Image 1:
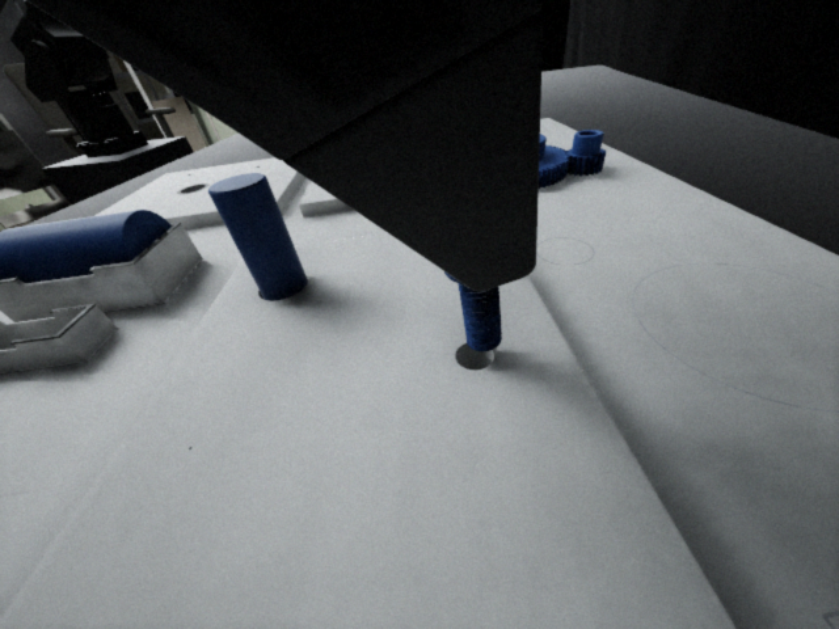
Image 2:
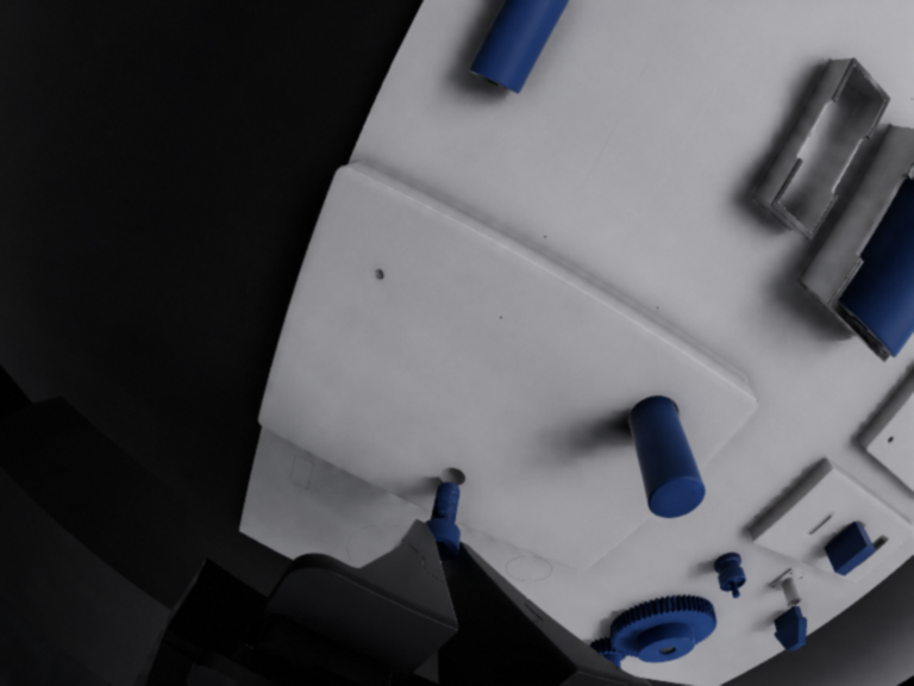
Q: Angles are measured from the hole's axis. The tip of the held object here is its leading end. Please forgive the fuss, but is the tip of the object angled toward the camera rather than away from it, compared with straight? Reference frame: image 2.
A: No
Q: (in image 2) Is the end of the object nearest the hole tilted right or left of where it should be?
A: left
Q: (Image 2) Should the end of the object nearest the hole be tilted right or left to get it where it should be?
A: right
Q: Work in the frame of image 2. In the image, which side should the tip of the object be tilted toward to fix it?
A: Right
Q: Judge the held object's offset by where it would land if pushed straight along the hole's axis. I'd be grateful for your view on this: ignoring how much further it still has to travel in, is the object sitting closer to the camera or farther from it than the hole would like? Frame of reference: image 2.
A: farther
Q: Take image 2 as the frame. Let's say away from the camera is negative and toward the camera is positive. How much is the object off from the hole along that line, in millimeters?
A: -2 mm
